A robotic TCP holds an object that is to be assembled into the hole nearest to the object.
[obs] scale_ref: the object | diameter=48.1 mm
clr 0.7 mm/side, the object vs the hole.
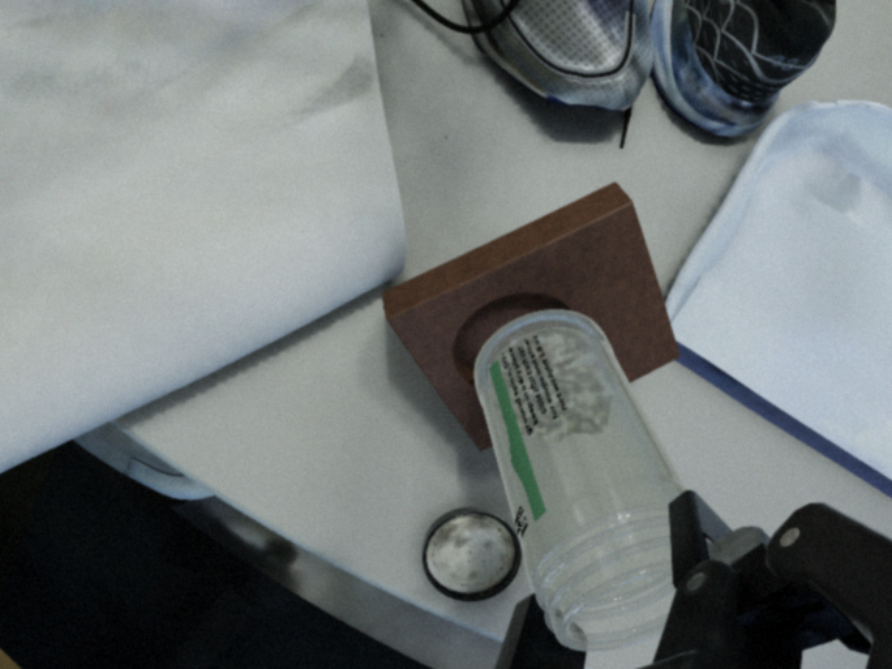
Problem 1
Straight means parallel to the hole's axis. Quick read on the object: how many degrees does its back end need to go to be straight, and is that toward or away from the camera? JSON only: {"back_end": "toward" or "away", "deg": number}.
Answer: {"back_end": "away", "deg": 2.1}
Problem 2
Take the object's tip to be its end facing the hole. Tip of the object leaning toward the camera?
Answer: No
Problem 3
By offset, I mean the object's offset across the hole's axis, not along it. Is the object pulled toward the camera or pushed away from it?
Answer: pulled
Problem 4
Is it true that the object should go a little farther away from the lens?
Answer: Yes
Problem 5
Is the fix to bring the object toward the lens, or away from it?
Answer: Away from the lens, 8 mm.
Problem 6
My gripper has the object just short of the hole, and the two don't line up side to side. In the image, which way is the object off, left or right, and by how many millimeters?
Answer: Right, 6 mm
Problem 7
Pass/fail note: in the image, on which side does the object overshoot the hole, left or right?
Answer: Right
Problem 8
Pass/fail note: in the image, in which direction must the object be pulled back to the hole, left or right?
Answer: Left
